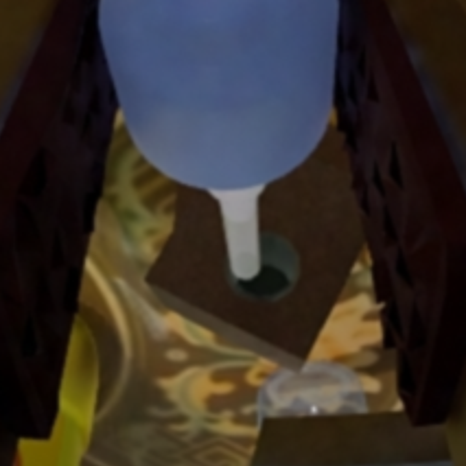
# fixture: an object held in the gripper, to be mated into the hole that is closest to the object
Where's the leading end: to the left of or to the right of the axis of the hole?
left

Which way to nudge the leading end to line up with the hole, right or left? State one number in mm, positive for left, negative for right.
-2.7

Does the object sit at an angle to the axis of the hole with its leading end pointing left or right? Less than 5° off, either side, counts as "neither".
neither

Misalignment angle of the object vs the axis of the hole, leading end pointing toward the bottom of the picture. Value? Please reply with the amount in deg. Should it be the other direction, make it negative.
4.8

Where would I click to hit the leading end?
[245, 265]

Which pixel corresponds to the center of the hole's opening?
[262, 266]

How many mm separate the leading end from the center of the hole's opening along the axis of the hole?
Can't tell exactly from nearly end-on: about 0 to 4 mm. A look from the side would help.

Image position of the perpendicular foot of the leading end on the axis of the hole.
[262, 265]

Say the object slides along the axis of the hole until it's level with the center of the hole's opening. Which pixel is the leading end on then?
[245, 266]
